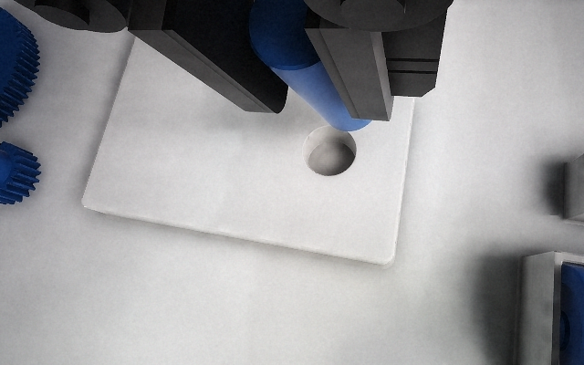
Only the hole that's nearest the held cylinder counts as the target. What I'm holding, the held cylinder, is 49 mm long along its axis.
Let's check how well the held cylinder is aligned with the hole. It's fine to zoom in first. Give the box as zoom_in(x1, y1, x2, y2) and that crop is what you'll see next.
zoom_in(200, 0, 480, 280)
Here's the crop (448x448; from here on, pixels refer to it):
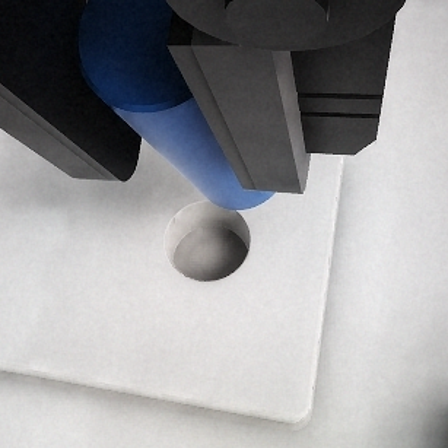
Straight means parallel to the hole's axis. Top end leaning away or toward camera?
toward
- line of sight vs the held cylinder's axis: 18 deg
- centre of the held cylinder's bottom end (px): (240, 163)
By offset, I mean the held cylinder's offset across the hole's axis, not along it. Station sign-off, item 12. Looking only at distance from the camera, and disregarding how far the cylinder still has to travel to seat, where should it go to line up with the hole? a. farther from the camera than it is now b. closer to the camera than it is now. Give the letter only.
b
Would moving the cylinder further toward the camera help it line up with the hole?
Yes
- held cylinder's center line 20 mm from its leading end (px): (215, 126)
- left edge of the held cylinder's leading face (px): (194, 172)
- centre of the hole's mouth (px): (206, 240)
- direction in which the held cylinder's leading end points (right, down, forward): [0.31, 0.07, 0.95]
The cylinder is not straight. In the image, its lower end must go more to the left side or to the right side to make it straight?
left
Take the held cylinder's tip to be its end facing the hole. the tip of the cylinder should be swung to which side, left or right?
left
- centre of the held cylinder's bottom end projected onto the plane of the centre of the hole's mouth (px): (241, 209)
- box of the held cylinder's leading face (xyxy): [194, 117, 288, 210]
